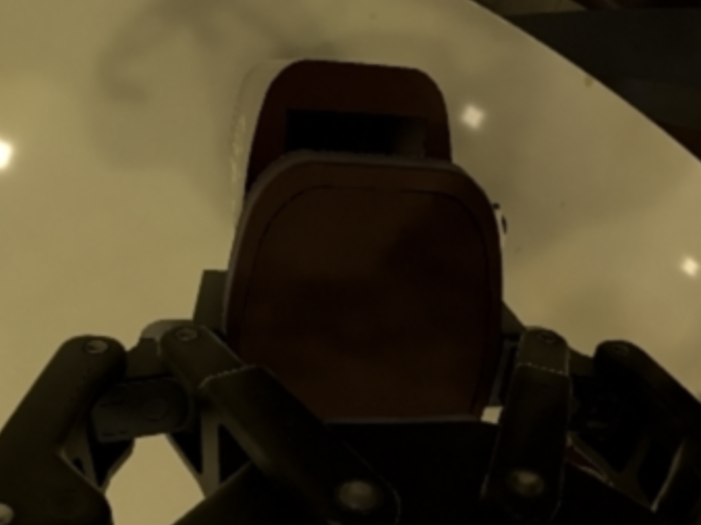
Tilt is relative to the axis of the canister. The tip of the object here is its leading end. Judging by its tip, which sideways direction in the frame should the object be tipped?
Left
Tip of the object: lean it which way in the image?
Left
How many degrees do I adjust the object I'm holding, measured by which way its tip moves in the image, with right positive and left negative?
-5°
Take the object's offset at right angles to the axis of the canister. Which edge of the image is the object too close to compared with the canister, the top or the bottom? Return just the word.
bottom
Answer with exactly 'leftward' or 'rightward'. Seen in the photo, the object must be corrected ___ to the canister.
rightward
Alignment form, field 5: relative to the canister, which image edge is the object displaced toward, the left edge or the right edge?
Left edge
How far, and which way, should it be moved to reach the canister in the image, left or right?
5.2 mm right
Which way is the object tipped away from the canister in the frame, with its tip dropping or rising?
dropping
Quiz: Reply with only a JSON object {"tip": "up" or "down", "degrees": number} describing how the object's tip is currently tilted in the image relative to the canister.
{"tip": "down", "degrees": 6}
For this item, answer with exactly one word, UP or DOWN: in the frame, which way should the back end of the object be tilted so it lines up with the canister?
DOWN
